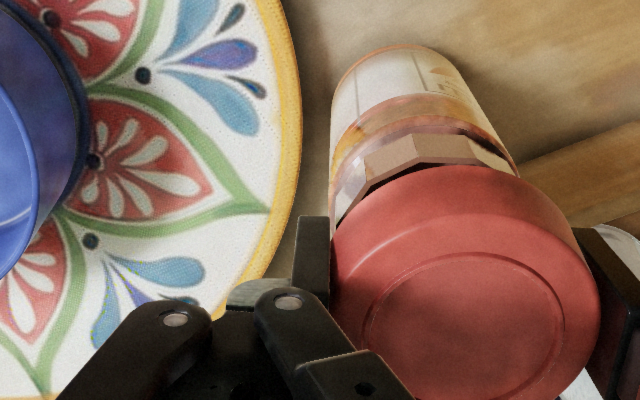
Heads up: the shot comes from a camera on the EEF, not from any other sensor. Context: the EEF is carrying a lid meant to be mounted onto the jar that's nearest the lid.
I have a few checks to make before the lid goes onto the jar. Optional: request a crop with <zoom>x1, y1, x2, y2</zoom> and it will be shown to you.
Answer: <zoom>260, 20, 640, 400</zoom>
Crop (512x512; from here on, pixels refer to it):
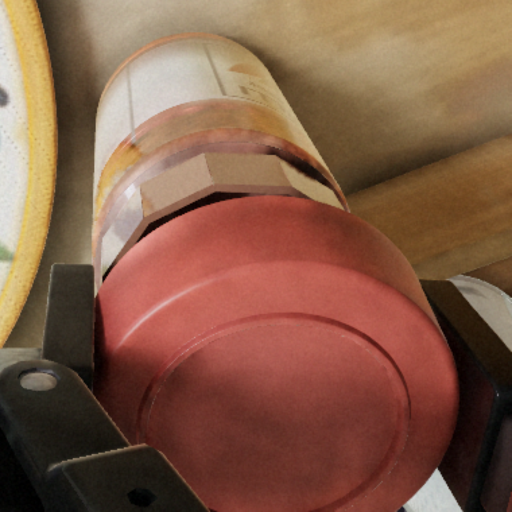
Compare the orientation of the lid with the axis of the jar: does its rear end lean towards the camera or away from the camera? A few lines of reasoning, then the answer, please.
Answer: If it were straight, the lid would be seen about 32° from end-on
It's seen about 36° from end-on
Its rear end leans 36 - 32 = 4° away from the camera, so its leading end points towards the camera
Answer: away
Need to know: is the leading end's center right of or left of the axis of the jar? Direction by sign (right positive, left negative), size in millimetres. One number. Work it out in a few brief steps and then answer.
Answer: Leading end at (254, 349), jar at (238, 314)
Gap along the axis ≈ 11.7 mm
Pushed straight on, it lands at (243, 315)
Its miss has a component of 4.1 px right
Scale that way ≈ 5.74 px/mm
Offset = 4.1 / 5.74 = 0.7 mm
Answer: 0.7
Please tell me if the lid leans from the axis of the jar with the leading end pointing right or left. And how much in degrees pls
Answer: right, 2°
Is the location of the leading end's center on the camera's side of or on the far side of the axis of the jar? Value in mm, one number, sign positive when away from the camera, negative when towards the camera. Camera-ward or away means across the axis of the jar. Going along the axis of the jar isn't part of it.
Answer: 0.6
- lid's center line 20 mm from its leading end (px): (273, 427)
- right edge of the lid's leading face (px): (426, 303)
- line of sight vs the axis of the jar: 29°
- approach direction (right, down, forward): [0.01, -0.40, 0.91]
